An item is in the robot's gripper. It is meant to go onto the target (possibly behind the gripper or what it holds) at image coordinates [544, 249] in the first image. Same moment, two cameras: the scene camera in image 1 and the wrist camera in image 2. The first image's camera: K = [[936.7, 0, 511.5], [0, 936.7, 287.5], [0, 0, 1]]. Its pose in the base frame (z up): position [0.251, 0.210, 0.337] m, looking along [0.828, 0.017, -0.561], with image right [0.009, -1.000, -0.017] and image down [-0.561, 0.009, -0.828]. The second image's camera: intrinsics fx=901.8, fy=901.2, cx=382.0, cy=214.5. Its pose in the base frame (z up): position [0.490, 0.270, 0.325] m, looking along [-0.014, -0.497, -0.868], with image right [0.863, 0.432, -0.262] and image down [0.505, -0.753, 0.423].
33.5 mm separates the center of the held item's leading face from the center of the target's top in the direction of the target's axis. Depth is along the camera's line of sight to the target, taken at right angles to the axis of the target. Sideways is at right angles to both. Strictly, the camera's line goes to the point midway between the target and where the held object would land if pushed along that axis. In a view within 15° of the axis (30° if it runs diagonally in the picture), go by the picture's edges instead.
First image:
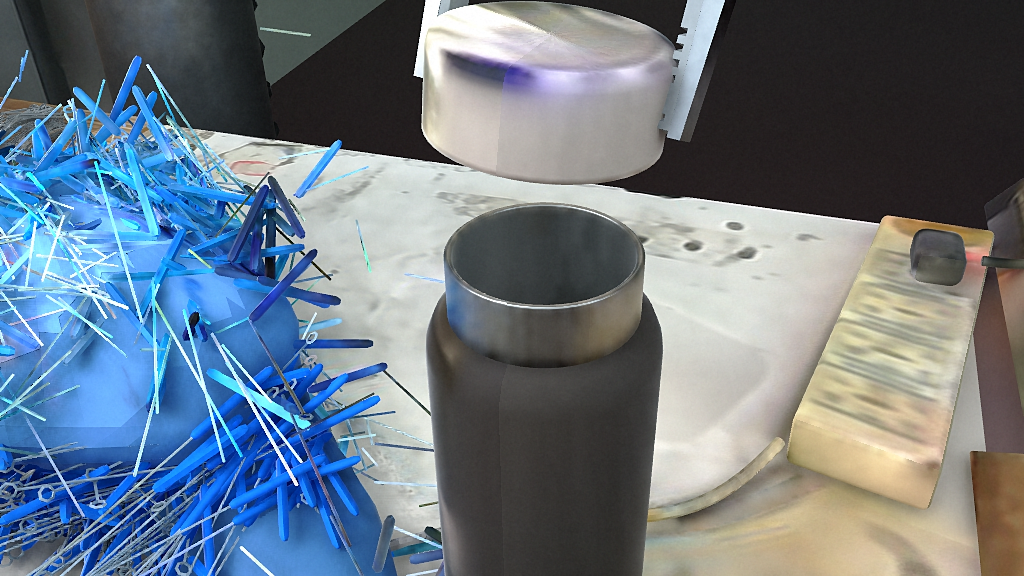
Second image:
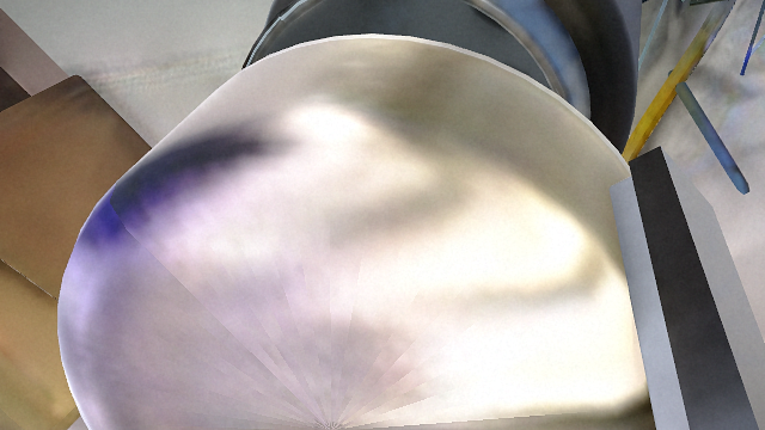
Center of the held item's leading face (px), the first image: [542, 130]
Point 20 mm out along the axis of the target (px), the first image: [544, 189]
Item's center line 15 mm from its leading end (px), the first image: [548, 79]
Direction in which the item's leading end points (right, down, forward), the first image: [-0.08, 0.84, 0.54]
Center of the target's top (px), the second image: [397, 154]
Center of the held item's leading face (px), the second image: [399, 283]
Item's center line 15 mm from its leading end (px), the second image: [365, 355]
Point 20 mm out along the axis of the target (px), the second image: [363, 205]
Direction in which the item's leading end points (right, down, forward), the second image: [0.28, -0.51, 0.82]
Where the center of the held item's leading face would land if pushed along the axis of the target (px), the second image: [449, 183]
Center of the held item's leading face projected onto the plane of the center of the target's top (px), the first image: [542, 232]
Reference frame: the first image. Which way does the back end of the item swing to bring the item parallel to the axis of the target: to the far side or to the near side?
Near side
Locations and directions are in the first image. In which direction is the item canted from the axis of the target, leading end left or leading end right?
Left
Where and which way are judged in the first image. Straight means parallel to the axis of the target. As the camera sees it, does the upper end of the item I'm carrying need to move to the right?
No
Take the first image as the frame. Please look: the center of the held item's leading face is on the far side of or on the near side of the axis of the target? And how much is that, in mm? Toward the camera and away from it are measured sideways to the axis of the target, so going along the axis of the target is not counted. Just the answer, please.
9.7 mm to the far side
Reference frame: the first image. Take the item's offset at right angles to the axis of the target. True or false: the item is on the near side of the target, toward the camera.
False
